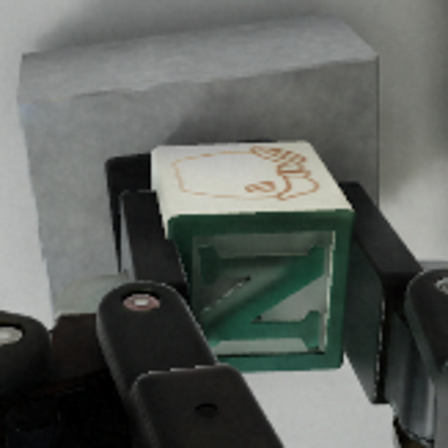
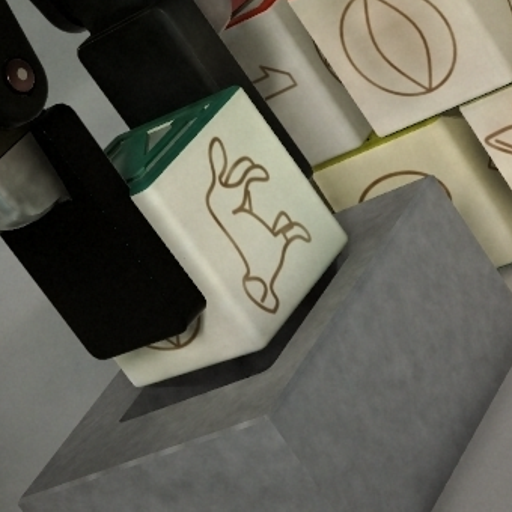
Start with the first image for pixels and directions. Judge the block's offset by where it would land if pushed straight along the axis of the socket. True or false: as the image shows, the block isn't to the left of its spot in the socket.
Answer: True
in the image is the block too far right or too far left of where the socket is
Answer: too far right
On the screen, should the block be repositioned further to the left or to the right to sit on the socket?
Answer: It should be repositioned further to the left.
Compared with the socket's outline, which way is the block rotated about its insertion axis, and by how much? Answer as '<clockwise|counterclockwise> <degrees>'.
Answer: clockwise 5
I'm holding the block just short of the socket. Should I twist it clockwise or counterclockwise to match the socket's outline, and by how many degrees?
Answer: Counterclockwise, 5 degrees.
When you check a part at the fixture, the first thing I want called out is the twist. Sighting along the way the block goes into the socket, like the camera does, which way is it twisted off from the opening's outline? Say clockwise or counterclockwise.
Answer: clockwise
